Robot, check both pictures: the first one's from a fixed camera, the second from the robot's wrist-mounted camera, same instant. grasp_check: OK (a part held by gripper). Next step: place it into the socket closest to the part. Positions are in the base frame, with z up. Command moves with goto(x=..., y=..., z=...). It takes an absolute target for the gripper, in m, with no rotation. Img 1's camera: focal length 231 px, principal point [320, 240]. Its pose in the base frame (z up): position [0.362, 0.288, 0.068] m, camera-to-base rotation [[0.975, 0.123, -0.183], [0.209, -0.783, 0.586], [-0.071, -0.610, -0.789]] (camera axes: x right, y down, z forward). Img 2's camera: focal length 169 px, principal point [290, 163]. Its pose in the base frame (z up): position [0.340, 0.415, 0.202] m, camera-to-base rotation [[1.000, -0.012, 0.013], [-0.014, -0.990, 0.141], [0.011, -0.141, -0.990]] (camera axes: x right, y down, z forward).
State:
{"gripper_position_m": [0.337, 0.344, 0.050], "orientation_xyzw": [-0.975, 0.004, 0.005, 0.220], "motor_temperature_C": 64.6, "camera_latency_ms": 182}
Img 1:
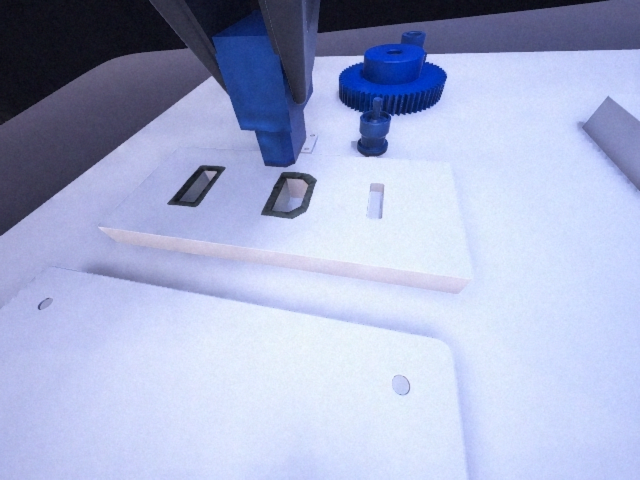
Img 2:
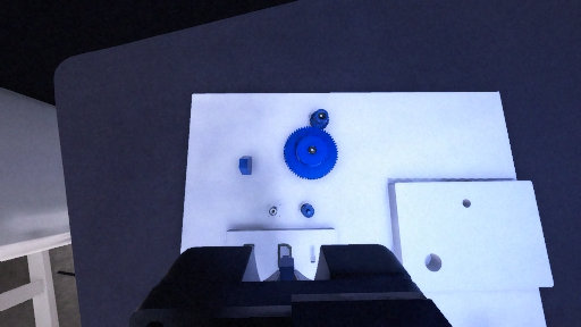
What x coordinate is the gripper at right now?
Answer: 0.337
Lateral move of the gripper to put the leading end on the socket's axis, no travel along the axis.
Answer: goto(x=0.334, y=0.346, z=0.050)
